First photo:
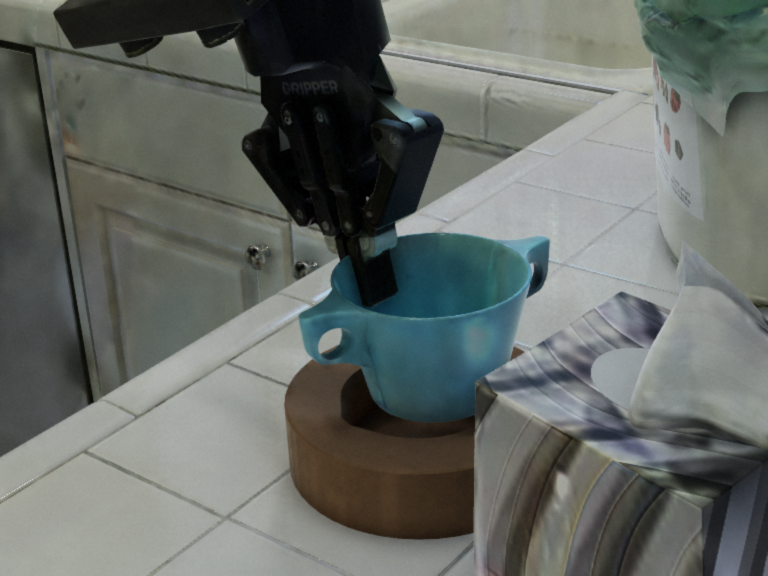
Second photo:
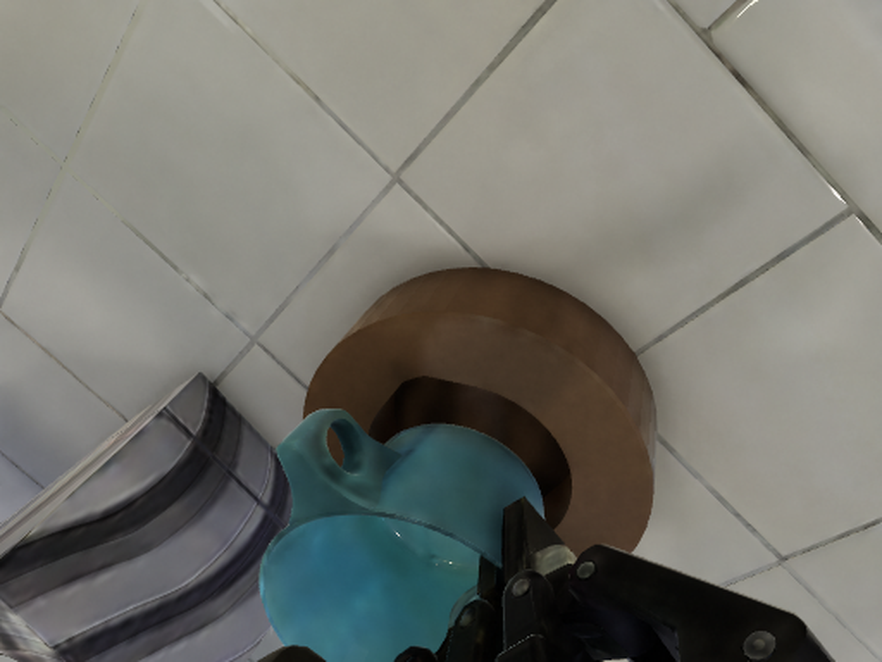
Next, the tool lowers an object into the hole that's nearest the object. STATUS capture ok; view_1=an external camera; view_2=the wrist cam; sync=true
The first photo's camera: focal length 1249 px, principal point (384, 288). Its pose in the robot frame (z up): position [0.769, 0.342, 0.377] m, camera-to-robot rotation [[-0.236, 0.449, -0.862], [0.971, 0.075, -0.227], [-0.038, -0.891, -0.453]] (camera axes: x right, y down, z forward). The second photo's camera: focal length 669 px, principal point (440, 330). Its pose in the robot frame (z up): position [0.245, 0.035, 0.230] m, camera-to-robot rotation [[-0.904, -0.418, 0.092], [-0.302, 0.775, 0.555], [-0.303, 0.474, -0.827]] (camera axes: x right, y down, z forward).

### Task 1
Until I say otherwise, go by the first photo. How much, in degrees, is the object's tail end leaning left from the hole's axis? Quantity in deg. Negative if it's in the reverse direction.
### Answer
0.9
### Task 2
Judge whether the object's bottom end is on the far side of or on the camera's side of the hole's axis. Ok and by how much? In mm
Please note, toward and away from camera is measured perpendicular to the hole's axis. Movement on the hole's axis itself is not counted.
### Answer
1.2 mm to the camera's side
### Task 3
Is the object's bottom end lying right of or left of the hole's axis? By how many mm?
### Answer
7.9 mm right
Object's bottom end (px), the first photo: (436, 389)
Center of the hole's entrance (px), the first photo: (420, 393)
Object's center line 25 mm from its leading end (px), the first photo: (434, 346)
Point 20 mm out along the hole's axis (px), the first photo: (419, 359)
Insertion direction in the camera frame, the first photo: [0.04, 0.89, 0.45]
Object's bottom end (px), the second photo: (457, 491)
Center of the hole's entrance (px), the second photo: (464, 472)
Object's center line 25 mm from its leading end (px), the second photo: (438, 538)
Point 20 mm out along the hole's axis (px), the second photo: (449, 508)
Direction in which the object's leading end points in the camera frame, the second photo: [0.29, -0.46, 0.84]
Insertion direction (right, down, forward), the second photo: [0.30, -0.47, 0.83]
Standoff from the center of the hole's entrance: 3.0 mm
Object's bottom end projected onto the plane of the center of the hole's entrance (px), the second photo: (459, 486)
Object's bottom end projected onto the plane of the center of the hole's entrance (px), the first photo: (436, 394)
